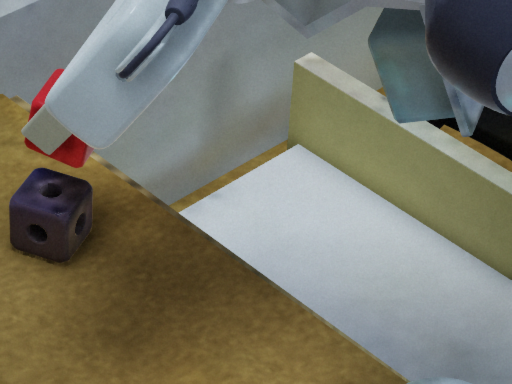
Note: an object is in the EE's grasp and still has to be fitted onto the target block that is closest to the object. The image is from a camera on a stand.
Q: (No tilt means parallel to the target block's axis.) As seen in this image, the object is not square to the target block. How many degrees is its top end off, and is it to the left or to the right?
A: 9 degrees, to the right
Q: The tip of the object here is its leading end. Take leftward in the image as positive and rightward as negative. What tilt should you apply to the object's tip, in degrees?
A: -9°
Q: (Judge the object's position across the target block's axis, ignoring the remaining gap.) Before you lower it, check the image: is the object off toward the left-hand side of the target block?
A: No
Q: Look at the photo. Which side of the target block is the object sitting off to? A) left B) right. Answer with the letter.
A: B
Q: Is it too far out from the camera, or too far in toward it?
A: Too far out from the camera, 9 mm.
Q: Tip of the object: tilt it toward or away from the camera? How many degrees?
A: Toward, 6°
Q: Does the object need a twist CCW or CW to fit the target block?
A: It needs a 2° twist CW.
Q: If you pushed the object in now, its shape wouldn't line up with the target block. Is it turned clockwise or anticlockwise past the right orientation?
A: It's turned anticlockwise past it.
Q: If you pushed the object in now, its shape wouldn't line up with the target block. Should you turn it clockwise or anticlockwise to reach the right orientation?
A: Turn it clockwise.
